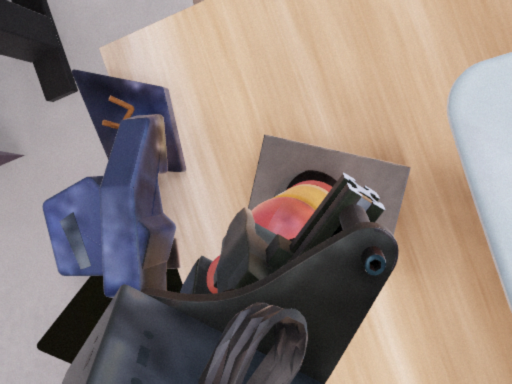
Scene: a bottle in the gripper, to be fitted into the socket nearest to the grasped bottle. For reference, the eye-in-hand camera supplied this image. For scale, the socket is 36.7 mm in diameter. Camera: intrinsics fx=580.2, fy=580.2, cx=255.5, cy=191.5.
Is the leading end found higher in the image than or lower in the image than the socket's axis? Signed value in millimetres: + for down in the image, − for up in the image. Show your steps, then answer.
Leading end at [313, 214], socket at [309, 208]
Gap along the axis ≈ 3.4 mm
Pushed straight in, it lands at [314, 213]
Its miss has a component of 5.0 px down in the image
Scale that way ≈ 2.09 px/mm
Offset = 5.0 / 2.09 = 2.4 mm
Answer: 2.4

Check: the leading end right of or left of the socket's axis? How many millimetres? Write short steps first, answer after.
Leading end at [313, 214], socket at [309, 208]
Gap along the axis ≈ 3.4 mm
Pushed straight in, it lands at [314, 213]
Its miss has a component of 4.6 px right
Scale that way ≈ 2.09 px/mm
Offset = 4.6 / 2.09 = 2.2 mm
Answer: Right, 2.2 mm

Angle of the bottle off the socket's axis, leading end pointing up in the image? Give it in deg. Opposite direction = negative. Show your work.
Leading end at [313, 214]
30 mm back along its center line: [297, 228]
If it were straight, that would be at [304, 221]
The difference has a component of 6.8 px down in the image
At about 2.36 px/mm, that's 6.8 / 2.36 = 2.9 mm
Its back end leans asin(2.9 / 30) = 6° that way, so its leading end points up in the image
Answer: 6

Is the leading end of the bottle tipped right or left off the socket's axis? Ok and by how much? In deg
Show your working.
Leading end at [313, 214]
30 mm back along its center line: [297, 228]
If it were straight, that would be at [304, 221]
The difference has a component of 6.5 px left
At about 2.36 px/mm, that's 6.5 / 2.36 = 2.8 mm
Its back end leans asin(2.8 / 30) = 5° that way, so its leading end points right
Answer: Right, 5°
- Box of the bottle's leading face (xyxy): [280, 180, 348, 248]
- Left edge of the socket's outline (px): [272, 208]
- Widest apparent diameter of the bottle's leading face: 70 px
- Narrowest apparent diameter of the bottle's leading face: 66 px
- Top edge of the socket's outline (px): [310, 170]
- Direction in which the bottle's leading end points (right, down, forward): [0.31, -0.15, 0.94]
